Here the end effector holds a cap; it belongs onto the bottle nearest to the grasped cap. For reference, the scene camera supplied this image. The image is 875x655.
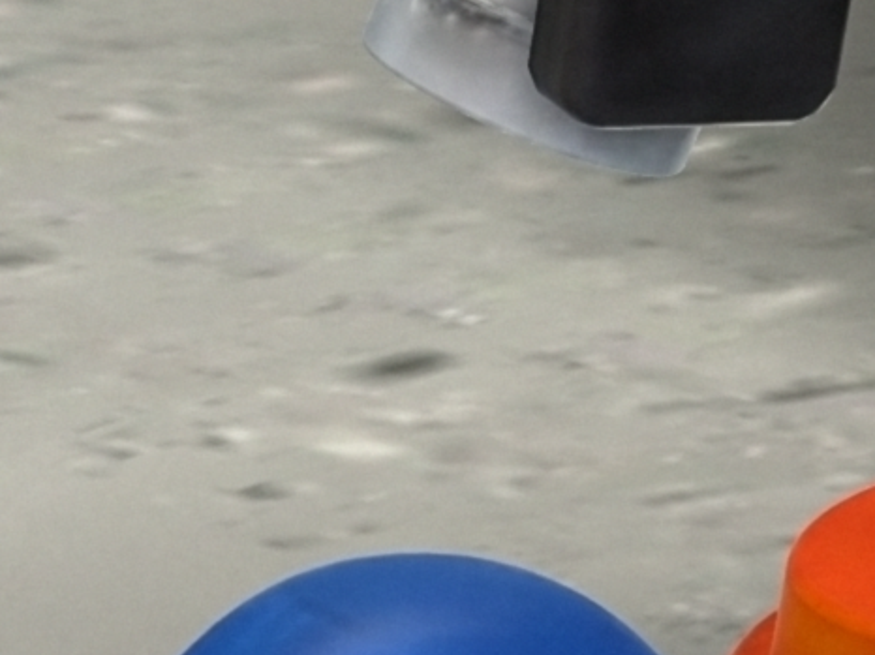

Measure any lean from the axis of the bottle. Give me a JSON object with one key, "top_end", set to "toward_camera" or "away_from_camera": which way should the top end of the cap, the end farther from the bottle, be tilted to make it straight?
{"top_end": "toward_camera"}
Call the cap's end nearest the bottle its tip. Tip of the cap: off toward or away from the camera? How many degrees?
Toward, 6.0°
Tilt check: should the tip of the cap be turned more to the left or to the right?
right
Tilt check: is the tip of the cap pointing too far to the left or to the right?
left
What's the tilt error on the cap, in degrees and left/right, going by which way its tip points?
19.3° left
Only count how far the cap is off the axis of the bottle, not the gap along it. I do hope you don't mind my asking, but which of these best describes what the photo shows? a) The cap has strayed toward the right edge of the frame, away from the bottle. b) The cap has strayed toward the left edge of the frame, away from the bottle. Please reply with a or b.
a
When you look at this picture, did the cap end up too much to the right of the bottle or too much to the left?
right
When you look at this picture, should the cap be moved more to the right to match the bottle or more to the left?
left
